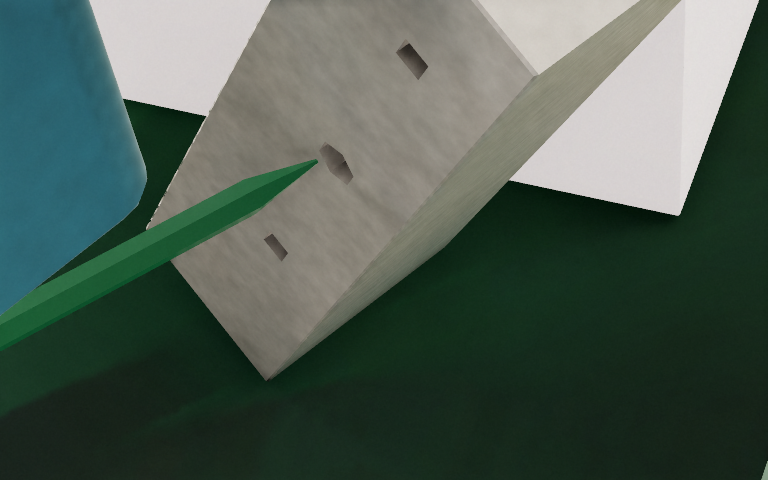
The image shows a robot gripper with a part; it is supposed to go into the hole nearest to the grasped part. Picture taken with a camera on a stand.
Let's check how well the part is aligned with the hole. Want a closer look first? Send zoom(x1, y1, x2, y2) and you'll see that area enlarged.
zoom(200, 70, 370, 240)
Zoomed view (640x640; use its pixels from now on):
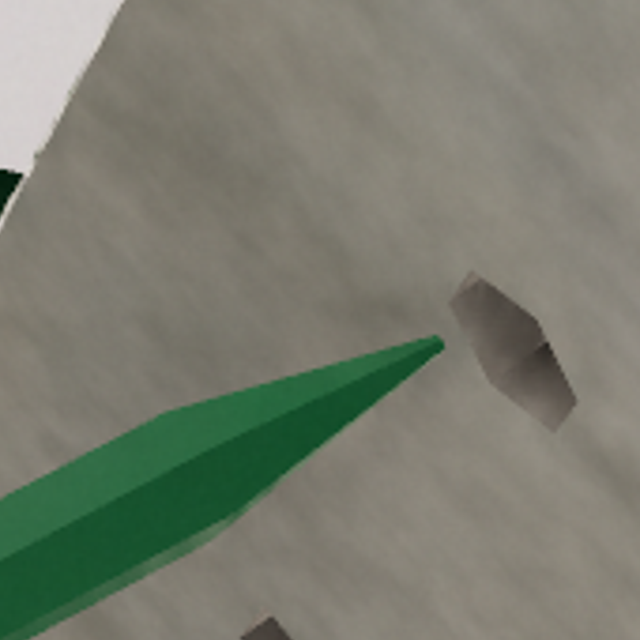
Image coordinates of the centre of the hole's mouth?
(512, 351)
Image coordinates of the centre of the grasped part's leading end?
(438, 343)
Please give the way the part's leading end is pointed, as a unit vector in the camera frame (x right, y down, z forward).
[0.73, -0.42, 0.55]
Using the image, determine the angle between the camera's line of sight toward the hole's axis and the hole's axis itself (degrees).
66°
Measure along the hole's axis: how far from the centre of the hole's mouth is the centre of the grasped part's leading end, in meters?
0.0021 m
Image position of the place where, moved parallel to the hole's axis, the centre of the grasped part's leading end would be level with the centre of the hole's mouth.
(469, 321)
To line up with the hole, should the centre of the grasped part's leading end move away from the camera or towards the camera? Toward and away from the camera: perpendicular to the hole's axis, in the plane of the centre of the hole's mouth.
Towards
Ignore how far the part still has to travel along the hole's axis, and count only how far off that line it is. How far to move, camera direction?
2.3 mm toward the camera.
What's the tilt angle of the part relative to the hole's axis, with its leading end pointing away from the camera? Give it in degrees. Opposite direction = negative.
+9
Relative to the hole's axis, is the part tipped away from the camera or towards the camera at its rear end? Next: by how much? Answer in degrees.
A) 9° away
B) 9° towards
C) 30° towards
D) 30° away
B
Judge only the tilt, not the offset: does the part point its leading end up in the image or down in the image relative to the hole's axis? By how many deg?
Down, 6°
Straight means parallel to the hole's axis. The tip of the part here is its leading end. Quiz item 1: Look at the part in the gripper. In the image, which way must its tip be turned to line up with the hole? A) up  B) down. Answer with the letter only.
A
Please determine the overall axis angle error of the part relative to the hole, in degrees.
11°
